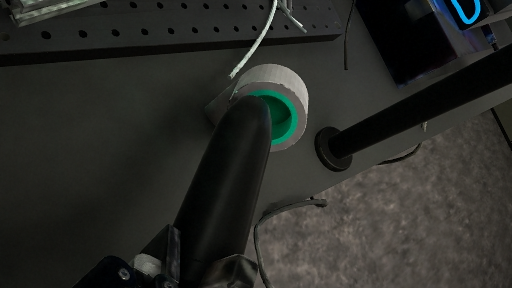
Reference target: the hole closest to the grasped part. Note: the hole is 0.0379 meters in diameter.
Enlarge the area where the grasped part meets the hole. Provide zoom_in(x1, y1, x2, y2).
zoom_in(120, 18, 390, 288)
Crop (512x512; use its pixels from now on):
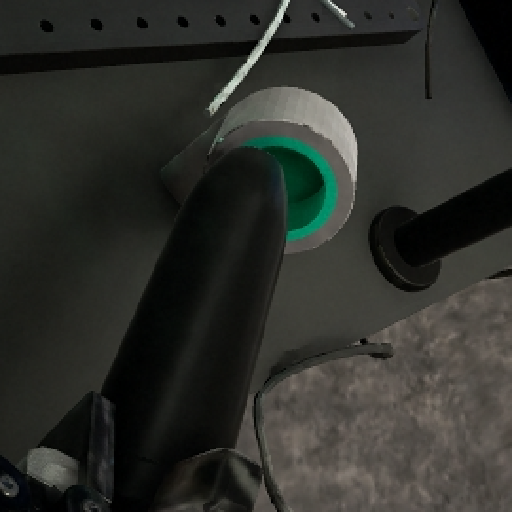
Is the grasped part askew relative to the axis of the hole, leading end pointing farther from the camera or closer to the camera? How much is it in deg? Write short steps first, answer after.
Leading end at [251, 171]
50 mm back along its center line: [221, 261]
If it were straight, that would be at [228, 242]
The difference has a component of 21.3 px farther from the camera
At about 2.51 px/mm, that's 21.3 / 2.51 = 8.5 mm
Its back end leans asin(8.5 / 50) = 10° that way, so its leading end points closer to the camera
Final answer: 10° closer
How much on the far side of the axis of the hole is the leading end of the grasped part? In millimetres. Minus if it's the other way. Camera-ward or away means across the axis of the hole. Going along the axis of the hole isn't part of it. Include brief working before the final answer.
Leading end at [251, 171], hole at [276, 190]
Gap along the axis ≈ 4.0 mm
Pushed straight in, it lands at [253, 166]
Its miss has a component of 16.5 px closer to the camera
Scale that way ≈ 2.28 px/mm
Offset = 16.5 / 2.28 = 7.2 mm
Final answer: -7.2
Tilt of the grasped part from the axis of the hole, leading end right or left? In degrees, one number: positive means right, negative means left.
1
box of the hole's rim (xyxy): [228, 146, 325, 231]
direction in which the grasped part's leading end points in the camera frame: [0.20, -0.66, 0.73]
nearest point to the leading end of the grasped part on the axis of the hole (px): [275, 195]
